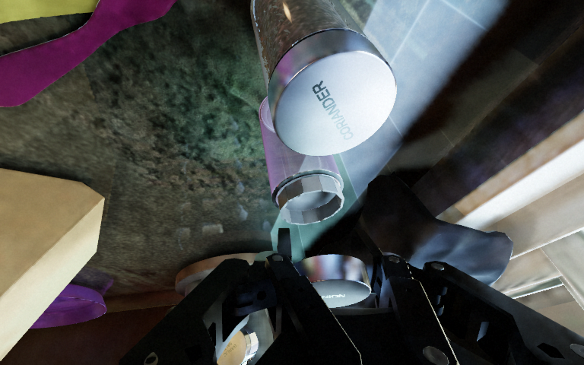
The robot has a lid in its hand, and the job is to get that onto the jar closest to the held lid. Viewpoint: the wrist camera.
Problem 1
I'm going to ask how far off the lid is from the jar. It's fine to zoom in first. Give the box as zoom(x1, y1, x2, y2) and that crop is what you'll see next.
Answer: zoom(260, 140, 410, 290)
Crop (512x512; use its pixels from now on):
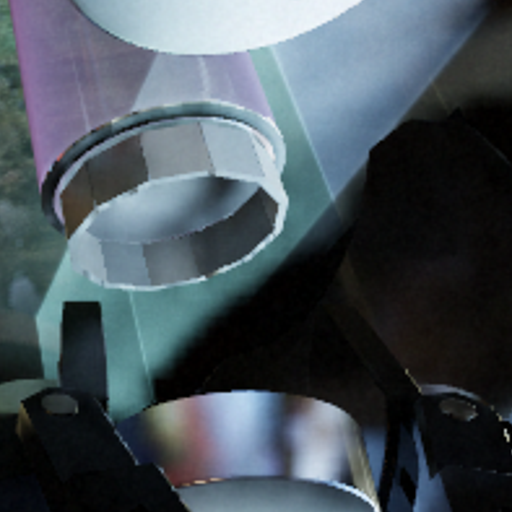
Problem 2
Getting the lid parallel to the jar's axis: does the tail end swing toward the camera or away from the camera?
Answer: Away
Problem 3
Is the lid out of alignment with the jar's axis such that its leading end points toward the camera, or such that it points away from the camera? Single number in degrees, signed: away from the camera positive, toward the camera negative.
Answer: 8
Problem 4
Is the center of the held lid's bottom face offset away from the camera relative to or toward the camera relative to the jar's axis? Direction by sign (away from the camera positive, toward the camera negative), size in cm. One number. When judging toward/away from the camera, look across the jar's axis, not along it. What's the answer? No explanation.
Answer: 1.82
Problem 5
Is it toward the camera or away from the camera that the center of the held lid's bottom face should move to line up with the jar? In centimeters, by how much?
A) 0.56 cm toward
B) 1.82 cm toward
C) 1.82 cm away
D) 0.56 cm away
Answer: B
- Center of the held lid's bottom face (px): (226, 452)
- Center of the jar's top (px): (178, 236)
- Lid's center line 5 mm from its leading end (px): (230, 483)
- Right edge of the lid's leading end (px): (362, 437)
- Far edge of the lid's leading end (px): (237, 500)
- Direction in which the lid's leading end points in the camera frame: [-0.03, -0.74, 0.68]
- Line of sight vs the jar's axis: 61 deg
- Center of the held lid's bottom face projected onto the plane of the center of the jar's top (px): (183, 284)
